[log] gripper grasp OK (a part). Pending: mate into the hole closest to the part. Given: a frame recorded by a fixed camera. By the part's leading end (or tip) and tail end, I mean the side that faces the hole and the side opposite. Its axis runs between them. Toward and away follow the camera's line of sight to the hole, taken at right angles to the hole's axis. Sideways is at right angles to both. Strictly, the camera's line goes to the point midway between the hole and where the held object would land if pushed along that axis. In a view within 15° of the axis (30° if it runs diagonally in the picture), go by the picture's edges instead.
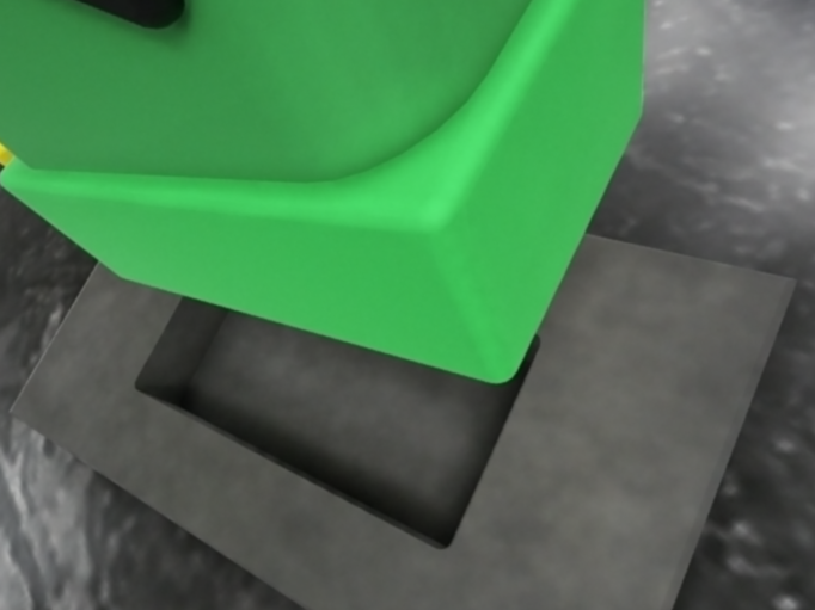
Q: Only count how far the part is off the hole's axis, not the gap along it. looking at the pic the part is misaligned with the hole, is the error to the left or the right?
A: to the right
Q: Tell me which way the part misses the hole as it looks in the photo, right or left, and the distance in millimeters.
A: Right, 15.4 millimeters
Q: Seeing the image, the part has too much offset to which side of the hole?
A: The right
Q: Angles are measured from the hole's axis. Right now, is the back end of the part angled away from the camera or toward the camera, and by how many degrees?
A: Away from the camera, 12.5 degrees
